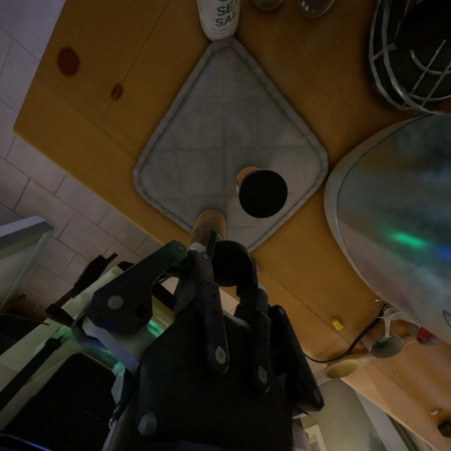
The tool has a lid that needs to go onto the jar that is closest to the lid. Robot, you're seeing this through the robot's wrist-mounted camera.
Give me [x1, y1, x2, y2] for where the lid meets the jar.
[170, 200, 290, 320]
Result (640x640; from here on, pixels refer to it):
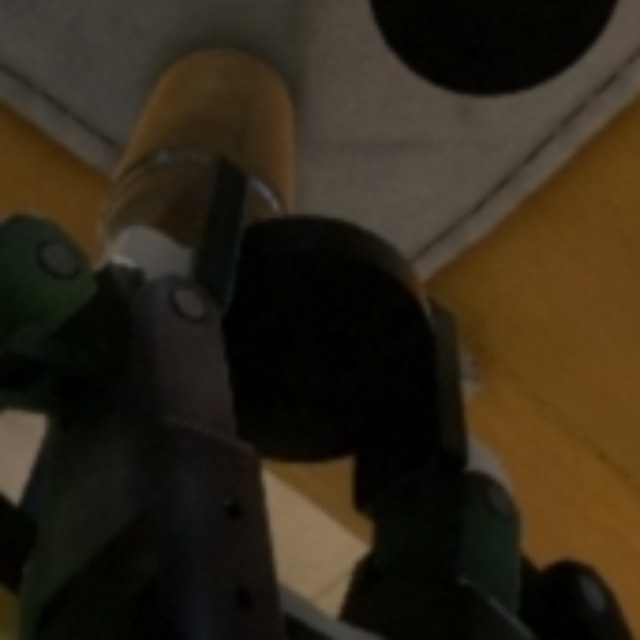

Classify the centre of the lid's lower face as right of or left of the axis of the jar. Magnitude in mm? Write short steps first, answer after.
Leading end at (302, 324), jar at (187, 270)
Gap along the axis ≈ 17.9 mm
Pushed straight on, it lands at (302, 272)
Its miss has a component of 114.3 px right
Scale that way ≈ 5.26 px/mm
Offset = 114.3 / 5.26 = 21.7 mm
So: Right, 21.7 mm

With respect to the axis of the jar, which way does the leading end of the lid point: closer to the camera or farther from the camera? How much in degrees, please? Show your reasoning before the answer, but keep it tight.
If it were straight, the lid would be seen about 33° from end-on
It's seen about 37° from end-on
Its tail end leans 37 - 33 = 4° farther from the camera, so its leading end points closer to the camera
So: Closer, 4 degrees

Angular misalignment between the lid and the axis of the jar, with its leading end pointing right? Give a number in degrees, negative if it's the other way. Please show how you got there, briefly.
Leading end at (302, 324)
10 mm back along its center line: (304, 361)
If it were straight, that would be at (303, 358)
The difference has a component of 1.9 px right
At about 6.16 px/mm, that's 1.9 / 6.16 = 0.3 mm
Its tail end leans asin(0.3 / 10) = 2° that way, so its leading end points left
So: -2

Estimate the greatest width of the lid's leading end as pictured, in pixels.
252 px

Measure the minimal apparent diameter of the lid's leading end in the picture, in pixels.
208 px

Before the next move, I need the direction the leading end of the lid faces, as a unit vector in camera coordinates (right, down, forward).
[-0.02, -0.42, 0.91]

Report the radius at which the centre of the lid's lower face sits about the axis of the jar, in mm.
21.8 mm
